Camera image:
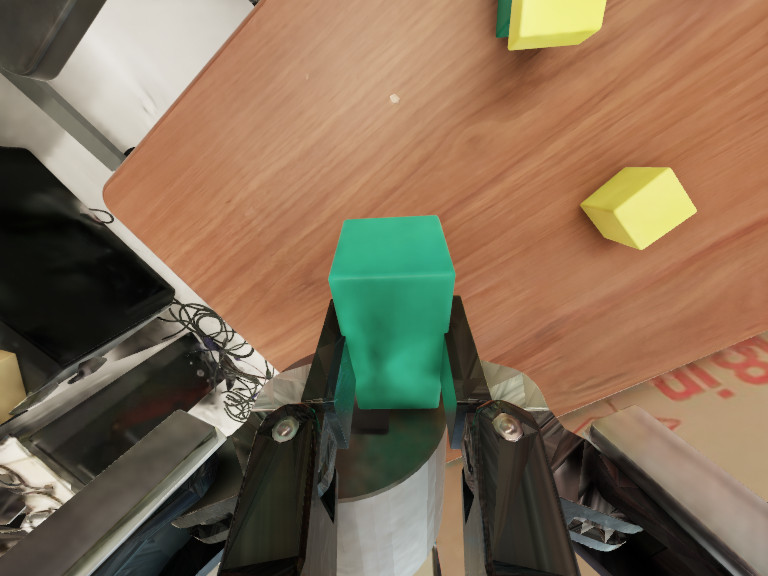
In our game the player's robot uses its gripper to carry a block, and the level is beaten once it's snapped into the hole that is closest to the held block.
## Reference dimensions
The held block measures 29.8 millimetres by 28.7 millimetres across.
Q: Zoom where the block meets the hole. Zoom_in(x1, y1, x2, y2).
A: zoom_in(170, 130, 560, 520)
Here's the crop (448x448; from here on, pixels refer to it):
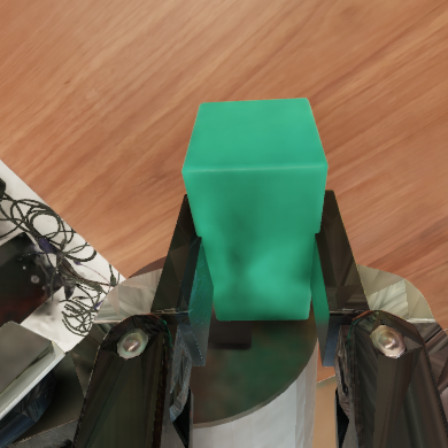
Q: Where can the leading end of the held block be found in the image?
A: (261, 279)
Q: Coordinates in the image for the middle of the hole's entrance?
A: (206, 307)
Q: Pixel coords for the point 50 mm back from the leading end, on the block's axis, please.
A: (255, 163)
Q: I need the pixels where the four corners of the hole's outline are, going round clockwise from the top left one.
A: (172, 275), (254, 274), (251, 350), (143, 348)
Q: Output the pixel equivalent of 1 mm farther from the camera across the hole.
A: 2.2
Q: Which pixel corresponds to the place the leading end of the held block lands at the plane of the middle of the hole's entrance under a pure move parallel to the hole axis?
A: (261, 294)
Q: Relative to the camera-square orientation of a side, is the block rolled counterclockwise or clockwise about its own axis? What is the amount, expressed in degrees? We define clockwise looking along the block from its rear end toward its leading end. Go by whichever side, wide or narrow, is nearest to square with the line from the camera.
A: Clockwise, 1°
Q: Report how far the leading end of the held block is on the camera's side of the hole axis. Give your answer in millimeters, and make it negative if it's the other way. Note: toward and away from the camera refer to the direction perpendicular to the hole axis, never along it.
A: -3.2
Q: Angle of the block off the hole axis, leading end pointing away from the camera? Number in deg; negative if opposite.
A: 17
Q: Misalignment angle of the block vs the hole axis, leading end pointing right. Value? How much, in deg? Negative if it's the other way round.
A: 2
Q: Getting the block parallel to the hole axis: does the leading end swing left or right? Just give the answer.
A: Left
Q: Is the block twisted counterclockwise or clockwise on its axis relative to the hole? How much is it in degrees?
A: Counterclockwise, 1°
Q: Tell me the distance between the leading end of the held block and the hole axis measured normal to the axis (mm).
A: 19.8 mm
